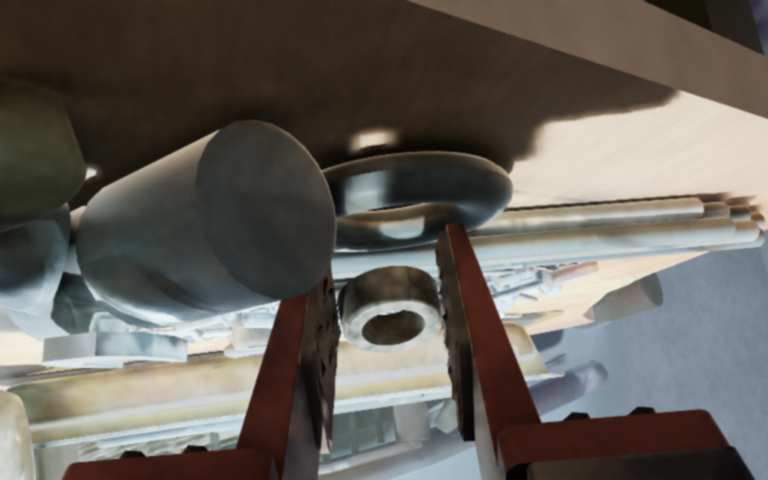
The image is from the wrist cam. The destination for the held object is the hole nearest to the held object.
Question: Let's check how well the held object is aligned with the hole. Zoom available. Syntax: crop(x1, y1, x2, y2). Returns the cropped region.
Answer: crop(190, 90, 510, 410)
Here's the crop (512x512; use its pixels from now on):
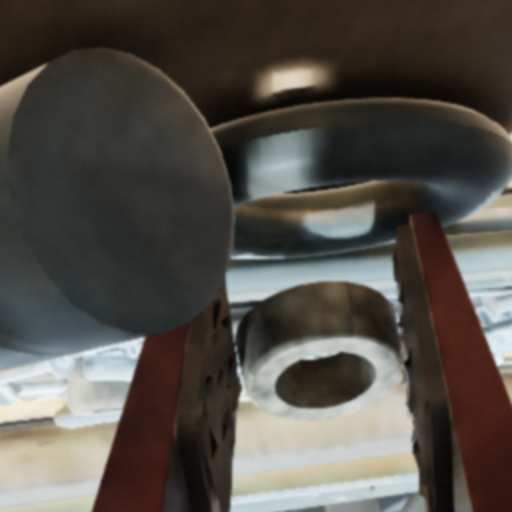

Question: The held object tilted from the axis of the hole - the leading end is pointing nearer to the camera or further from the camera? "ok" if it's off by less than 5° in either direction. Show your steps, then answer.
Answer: If it were straight, the held object would be seen about 82° from end-on
It's seen about 56° from end-on
Its back end leans 82 - 56 = 26° nearer to the camera, so its leading end points further from the camera
Answer: Further

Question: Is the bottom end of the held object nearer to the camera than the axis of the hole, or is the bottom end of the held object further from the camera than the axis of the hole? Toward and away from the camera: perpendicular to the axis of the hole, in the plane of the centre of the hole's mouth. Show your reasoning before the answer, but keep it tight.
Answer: Leading end at (316, 331), hole at (329, 221)
Gap along the axis ≈ 13.4 mm
Pushed straight in, it lands at (304, 239)
Its miss has a component of 14.8 px further from the camera
Scale that way ≈ 1.66 px/mm
Offset = 14.8 / 1.66 = 8.9 mm
Answer: Further

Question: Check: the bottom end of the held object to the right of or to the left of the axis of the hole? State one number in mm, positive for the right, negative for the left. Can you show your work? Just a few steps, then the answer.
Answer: Leading end at (316, 331), hole at (329, 221)
Gap along the axis ≈ 13.4 mm
Pushed straight in, it lands at (304, 239)
Its miss has a component of 27.9 px to the left
Scale that way ≈ 7.19 px/mm
Offset = 27.9 / 7.19 = 3.9 mm
Answer: -3.9

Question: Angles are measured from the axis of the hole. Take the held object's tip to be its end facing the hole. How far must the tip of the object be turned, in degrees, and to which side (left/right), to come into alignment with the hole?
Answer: 3 degrees, right

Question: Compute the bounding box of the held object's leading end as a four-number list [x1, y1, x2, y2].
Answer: [234, 281, 395, 377]

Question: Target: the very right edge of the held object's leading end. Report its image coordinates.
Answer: (396, 317)

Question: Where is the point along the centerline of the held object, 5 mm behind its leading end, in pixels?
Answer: (321, 361)

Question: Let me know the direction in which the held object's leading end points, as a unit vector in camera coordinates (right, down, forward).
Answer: [-0.15, -0.76, 0.63]

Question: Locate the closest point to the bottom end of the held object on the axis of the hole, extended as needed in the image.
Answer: (342, 318)

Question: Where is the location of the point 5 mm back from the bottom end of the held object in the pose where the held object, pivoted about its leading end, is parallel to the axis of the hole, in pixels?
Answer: (320, 367)
